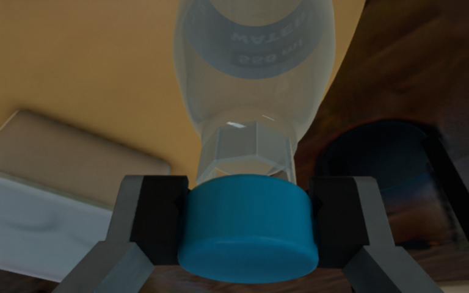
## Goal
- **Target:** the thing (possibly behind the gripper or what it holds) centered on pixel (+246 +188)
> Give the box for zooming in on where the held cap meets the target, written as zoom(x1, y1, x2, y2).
zoom(150, 73, 370, 293)
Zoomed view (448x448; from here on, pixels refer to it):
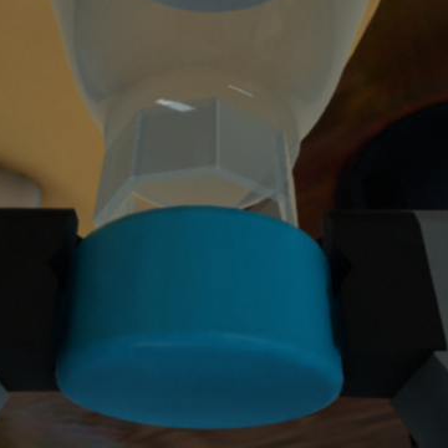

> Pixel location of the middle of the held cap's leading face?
[198, 268]

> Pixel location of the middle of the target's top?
[196, 234]

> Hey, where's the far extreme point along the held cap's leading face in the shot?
[196, 318]

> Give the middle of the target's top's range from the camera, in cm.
8.0 cm

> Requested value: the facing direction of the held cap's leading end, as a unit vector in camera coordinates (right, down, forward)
[0.03, -0.80, 0.60]

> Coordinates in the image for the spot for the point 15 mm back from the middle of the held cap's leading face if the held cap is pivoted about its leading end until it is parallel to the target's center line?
[194, 388]

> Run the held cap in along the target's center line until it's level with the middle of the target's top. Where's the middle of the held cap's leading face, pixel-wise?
[199, 245]

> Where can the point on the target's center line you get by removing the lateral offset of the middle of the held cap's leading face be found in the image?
[195, 257]

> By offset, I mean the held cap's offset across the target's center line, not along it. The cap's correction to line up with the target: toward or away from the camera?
Toward

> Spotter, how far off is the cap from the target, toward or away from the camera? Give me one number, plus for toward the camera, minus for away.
-2.2 mm

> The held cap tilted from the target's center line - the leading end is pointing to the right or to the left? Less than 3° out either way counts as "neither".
neither

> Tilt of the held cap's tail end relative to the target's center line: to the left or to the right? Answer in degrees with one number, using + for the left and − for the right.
-1

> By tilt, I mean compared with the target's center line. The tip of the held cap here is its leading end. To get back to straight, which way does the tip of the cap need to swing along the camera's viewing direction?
Away from the camera

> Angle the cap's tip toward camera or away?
away
